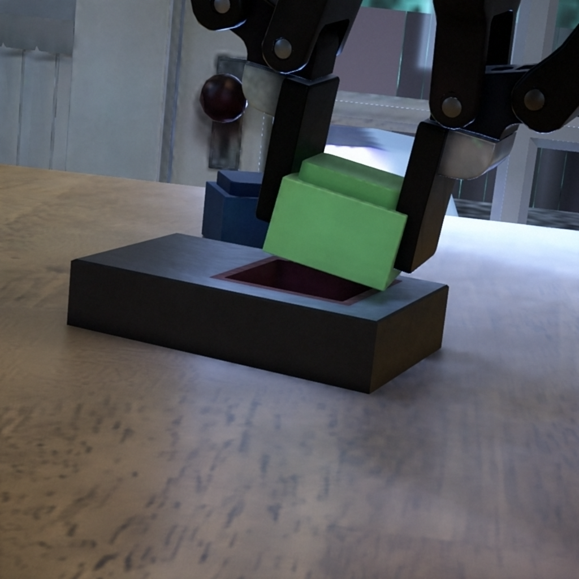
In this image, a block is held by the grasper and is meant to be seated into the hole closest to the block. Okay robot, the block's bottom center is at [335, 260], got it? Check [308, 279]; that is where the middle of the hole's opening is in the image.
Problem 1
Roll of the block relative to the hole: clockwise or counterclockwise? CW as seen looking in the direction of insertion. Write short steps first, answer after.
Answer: Across its bottom, its midline runs from [277, 241] to [394, 280]
Matched to the hole, that would run from [281, 240] to [391, 282]
So it's rolled about 11° counterclockwise
Final answer: counterclockwise
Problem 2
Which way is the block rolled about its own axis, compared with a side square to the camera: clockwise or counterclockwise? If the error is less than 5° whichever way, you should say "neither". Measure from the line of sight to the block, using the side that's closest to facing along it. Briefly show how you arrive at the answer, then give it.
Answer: Across its bottom, its midline runs from [277, 241] to [394, 280]
Square to the camera, that would run from [275, 243] to [395, 278]
So it's rolled about 9° clockwise
Final answer: clockwise
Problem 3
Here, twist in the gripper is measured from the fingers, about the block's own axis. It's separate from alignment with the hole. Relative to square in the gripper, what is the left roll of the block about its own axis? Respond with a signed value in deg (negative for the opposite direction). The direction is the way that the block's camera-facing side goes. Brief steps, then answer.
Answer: Across its bottom, its midline runs from [277, 241] to [394, 280]
Square in the fingers, that would run from [280, 240] to [392, 281]
So it's rolled about 9° right
Final answer: -9
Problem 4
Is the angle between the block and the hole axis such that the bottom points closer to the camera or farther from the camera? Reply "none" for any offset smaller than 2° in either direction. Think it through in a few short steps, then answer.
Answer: If it were straight, the block would be seen about 78° from end-on
It's seen about 78° from end-on
Its rear end leans 78 - 78 = 0°
Final answer: none
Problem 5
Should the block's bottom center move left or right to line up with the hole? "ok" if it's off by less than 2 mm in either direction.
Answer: left
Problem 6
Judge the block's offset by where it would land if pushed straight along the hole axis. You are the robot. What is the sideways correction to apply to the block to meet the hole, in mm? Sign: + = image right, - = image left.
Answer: -6.3 mm
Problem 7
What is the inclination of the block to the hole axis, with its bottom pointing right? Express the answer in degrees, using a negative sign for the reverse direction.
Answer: -10
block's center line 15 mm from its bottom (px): [351, 204]
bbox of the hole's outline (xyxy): [223, 259, 389, 301]
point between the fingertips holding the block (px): [344, 238]
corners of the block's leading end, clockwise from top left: [261, 251], [291, 233], [404, 269], [383, 291]
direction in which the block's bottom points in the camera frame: [-0.27, 0.93, 0.24]
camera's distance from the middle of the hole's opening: 34.2 cm
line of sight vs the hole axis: 78°
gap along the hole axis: 5.8 mm
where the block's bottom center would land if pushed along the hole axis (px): [332, 283]
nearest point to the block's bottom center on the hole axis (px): [310, 257]
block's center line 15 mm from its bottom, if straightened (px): [341, 202]
